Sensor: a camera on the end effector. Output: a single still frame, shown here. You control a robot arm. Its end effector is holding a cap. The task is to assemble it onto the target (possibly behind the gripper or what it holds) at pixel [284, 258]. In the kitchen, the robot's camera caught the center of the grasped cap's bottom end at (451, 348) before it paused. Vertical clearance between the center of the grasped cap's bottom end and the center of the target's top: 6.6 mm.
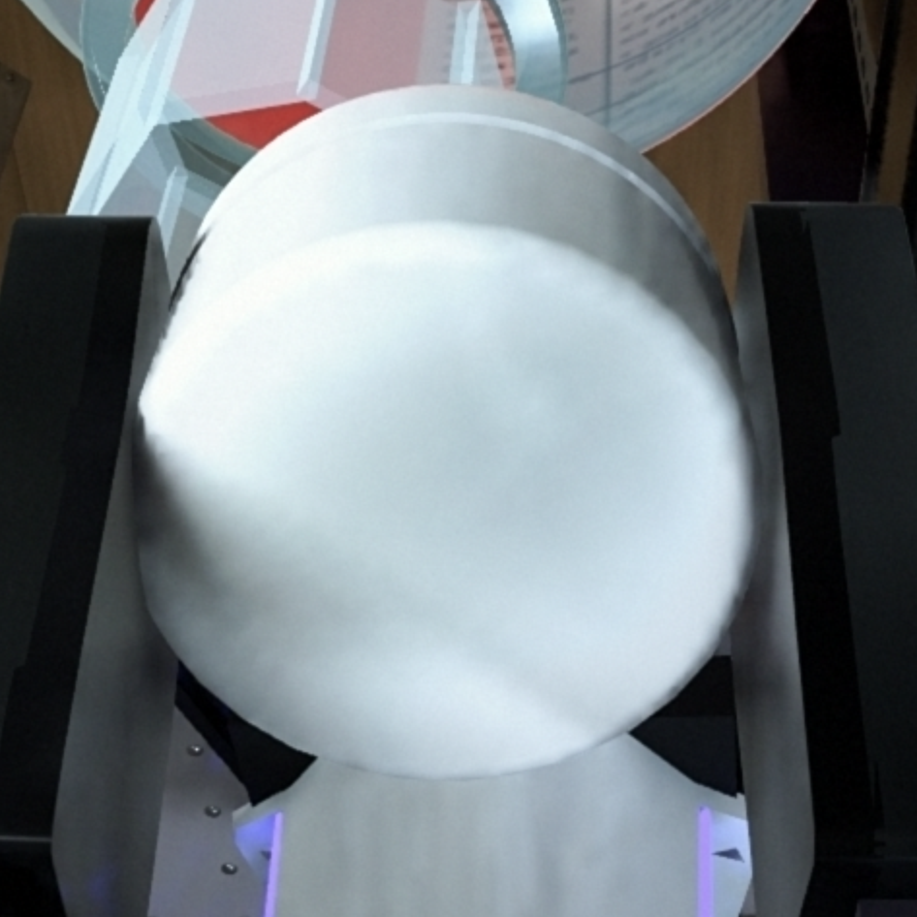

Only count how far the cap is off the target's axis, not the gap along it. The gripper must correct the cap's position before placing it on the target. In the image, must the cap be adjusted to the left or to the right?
To the left
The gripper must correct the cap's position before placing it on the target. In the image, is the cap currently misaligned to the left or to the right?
To the right
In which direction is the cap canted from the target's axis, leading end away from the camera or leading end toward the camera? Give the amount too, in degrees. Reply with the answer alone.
away, 18 degrees
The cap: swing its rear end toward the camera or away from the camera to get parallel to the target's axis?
away
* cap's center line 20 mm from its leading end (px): (433, 525)
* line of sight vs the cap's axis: 25 degrees
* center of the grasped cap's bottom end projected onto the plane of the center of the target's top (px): (458, 272)
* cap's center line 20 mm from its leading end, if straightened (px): (425, 624)
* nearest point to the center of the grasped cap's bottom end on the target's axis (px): (269, 333)
